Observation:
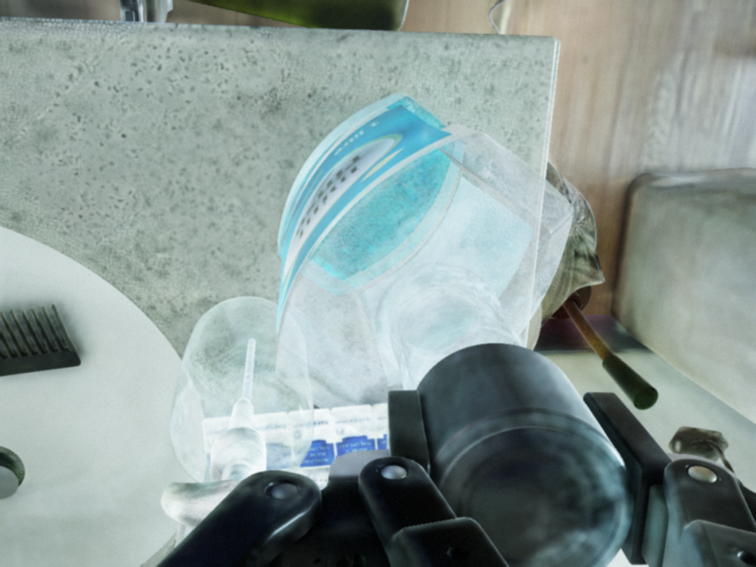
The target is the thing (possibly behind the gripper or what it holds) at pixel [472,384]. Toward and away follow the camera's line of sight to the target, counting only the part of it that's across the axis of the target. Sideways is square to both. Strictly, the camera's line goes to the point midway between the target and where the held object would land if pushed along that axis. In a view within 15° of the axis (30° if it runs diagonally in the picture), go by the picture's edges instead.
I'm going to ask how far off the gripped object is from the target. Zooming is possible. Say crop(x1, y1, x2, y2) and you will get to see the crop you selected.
crop(360, 197, 730, 567)
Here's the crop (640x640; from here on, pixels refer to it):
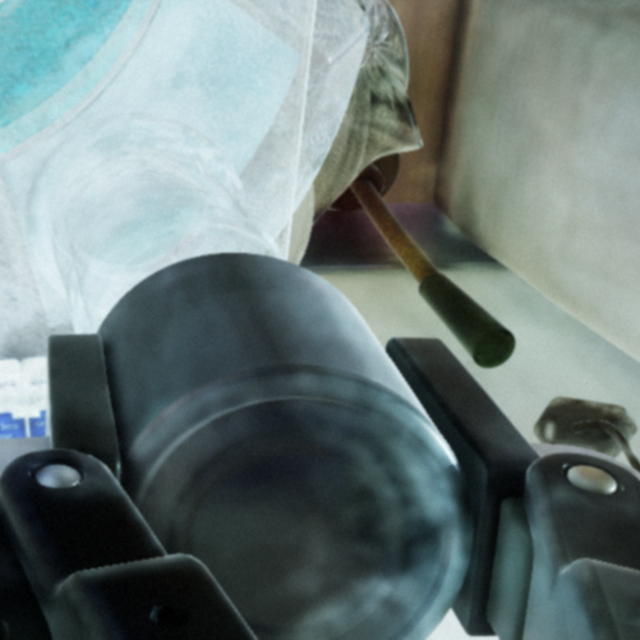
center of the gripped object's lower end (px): (231, 389)
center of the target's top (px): (194, 324)
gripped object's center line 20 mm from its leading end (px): (257, 452)
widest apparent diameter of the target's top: 217 px
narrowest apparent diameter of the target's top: 185 px
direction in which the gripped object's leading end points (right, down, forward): [0.00, -0.21, 0.98]
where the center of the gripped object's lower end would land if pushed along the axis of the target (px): (195, 323)
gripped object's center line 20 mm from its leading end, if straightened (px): (276, 471)
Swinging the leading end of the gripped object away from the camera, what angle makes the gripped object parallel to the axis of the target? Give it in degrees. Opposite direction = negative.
-10.6
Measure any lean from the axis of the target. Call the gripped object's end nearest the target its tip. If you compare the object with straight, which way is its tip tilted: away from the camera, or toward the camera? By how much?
Away from the camera, 10.6 degrees
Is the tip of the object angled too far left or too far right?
Too far right
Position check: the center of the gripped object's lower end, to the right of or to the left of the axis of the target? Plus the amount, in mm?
0.2 mm right
